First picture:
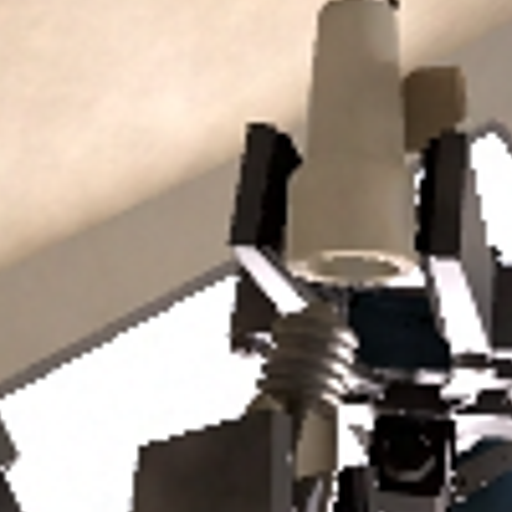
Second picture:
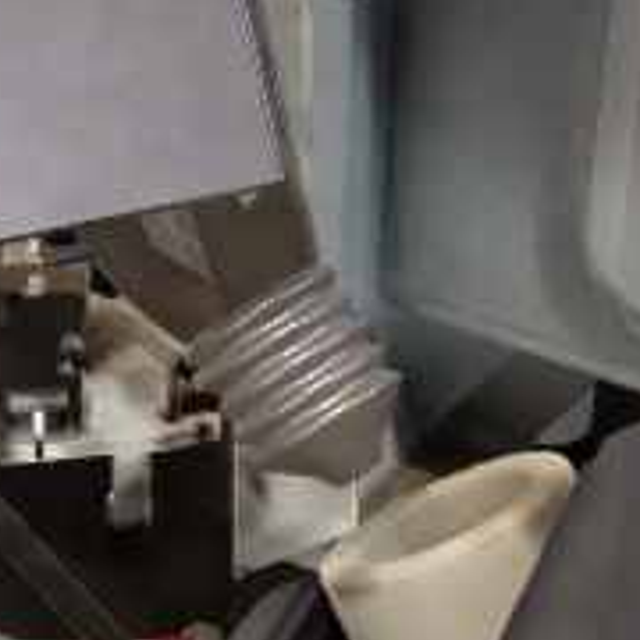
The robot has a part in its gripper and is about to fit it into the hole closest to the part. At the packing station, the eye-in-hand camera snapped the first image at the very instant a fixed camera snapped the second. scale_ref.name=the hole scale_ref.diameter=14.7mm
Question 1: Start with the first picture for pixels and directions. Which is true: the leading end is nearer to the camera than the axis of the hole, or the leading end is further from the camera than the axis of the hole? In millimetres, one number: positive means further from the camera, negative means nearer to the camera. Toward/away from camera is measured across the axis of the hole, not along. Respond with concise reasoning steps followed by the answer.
The first picture: leading end at (323, 302), hole at (351, 269)
The second picture: leading end at (362, 477), hole at (441, 513)
Let g be the gap along the axis, d the offset away from the first picture's camera, and s the offset to the right in the first picture
s ≈ -4.2 mm
In the first picture it looks 5.4 mm out along the axis: 0.97 g + 0.25 d = 5.4
In the second picture it looks -4.4 mm across the axis (right is positive): -0.5 d + 0.87 s = -4.4
Solving: g = 5.2 mm, d = 1.5 mm
Answer: +1.5

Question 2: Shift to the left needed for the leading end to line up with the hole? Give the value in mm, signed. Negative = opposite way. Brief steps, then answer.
Leading end at (323, 302), hole at (351, 269)
Gap along the axis ≈ 5.1 mm
Pushed straight in, it lands at (325, 271)
Its miss has a component of 26.0 px to the left
Scale that way ≈ 6.19 px/mm
Offset = 26.0 / 6.19 = 4.2 mm
Answer: -4.2

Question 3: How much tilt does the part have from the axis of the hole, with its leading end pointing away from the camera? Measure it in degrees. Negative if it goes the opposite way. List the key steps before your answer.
If it were straight, the part would be seen about 78° from end-on
It's seen about 71° from end-on
Its back end leans 78 - 71 = 7° nearer to the camera, so its leading end points further from the camera
Answer: +7

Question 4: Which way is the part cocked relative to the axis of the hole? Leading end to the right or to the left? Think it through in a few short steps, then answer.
Leading end at (323, 302)
10 mm back along its center line: (307, 363)
If it were straight, that would be at (321, 366)
The difference has a component of 13.7 px to the left
At about 6.47 px/mm, that's 13.7 / 6.47 = 2.1 mm
Its back end leans asin(2.1 / 10) = 12° that way, so its leading end points to the right
Answer: right
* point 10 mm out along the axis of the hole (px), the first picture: (349, 332)
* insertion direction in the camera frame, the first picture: [0.01, -0.93, 0.37]
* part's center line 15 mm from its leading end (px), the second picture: (258, 313)
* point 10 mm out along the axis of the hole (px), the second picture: (388, 399)
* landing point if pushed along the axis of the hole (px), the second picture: (389, 534)

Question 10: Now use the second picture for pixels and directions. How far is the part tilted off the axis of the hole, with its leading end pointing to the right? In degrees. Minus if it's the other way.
+7

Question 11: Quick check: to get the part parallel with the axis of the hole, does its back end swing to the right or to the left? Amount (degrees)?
right, 7°

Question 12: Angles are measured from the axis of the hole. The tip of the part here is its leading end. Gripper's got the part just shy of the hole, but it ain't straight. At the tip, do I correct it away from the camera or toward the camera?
Away

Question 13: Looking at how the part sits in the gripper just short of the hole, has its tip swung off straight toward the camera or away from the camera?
Its tip has swung 12° toward the camera.
